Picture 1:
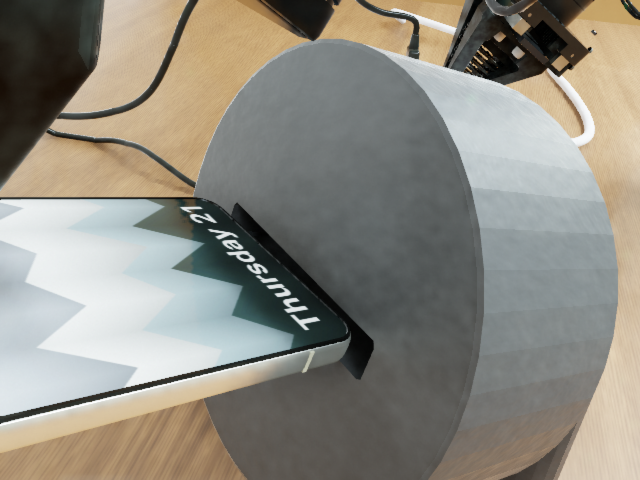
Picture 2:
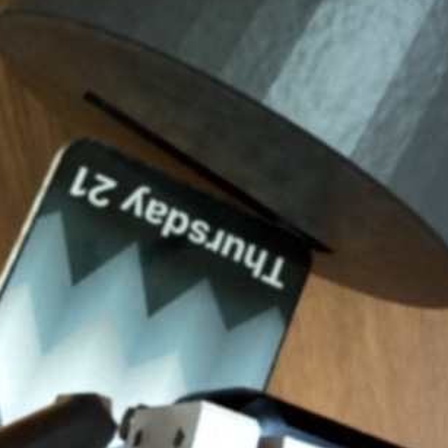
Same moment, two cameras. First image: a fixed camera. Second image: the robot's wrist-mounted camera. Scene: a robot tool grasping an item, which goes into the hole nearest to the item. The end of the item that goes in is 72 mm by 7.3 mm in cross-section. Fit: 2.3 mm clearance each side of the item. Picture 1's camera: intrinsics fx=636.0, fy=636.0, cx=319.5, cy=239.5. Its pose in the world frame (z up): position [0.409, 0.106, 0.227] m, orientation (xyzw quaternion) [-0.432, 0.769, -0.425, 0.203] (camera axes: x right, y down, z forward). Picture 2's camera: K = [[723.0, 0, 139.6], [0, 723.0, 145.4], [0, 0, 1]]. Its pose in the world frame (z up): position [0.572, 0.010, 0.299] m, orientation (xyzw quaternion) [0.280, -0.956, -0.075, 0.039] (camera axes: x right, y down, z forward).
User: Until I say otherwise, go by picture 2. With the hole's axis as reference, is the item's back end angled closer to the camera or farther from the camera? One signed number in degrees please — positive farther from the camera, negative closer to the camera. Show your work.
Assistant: If it were straight, the item would be seen about 79° from end-on
It's seen about 81° from end-on
Its back end leans 81 - 79 = 2° farther from the camera, so its leading end points closer to the camera
Answer: 2
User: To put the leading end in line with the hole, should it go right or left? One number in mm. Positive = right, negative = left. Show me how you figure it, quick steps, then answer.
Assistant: Leading end at (198, 187), hole at (208, 175)
Gap along the axis ≈ 4.7 mm
Pushed straight in, it lands at (207, 171)
Its miss has a component of 2.9 px left
Scale that way ≈ 3.9 px/mm
Offset = 2.9 / 3.9 = 0.7 mm
Answer: 0.7
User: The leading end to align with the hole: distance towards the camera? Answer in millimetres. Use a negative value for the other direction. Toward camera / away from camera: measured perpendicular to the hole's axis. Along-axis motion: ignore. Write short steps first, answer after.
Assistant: Picture 2: leading end at (198, 187), hole at (208, 175)
Picture 1: leading end at (275, 268), hole at (289, 279)
Let g be the gap along the axis, d the offset away from picture 2's camera, and s the offset to the right in picture 2
s ≈ -0.7 mm
In picture 2 it looks 3.9 mm out along the axis: 0.98 g + 0.22 d = 3.9
In picture 1 it looks -3.1 mm across the axis (down is positive): 0.94 d + 0.35 s = -3.1
Solving: g = 4.7 mm, d = -3.0 mm
Answer: -3.0
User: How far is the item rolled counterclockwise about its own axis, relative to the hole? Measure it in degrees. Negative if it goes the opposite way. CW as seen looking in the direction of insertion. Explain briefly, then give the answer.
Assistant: Across its leading end, its midline runs from (82, 132) to (307, 238)
Matched to the hole, that would run from (82, 132) to (309, 238)
So it's rolled about 2° clockwise
Answer: -2
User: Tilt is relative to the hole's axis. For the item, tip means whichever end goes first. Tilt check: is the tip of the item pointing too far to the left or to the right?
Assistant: left
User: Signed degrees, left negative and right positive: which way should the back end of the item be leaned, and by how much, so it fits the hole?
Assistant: -8°
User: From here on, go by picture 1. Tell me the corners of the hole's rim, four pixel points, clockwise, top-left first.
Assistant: (235, 200), (376, 343), (359, 382), (225, 232)
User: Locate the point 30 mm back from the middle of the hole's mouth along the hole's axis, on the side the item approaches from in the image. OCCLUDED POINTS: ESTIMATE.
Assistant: (193, 281)
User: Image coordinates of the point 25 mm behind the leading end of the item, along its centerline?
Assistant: (201, 276)
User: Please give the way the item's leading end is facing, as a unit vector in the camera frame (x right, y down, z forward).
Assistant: [0.70, -0.05, 0.71]
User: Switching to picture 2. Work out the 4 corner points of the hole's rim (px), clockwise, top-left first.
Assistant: (88, 89), (337, 253), (317, 252), (81, 98)
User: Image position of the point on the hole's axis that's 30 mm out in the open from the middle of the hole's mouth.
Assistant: (149, 275)
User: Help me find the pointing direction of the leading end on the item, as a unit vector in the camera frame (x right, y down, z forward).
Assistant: [0.39, -0.90, 0.19]
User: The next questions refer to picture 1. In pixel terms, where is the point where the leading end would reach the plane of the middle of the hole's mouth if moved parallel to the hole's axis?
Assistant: (289, 268)
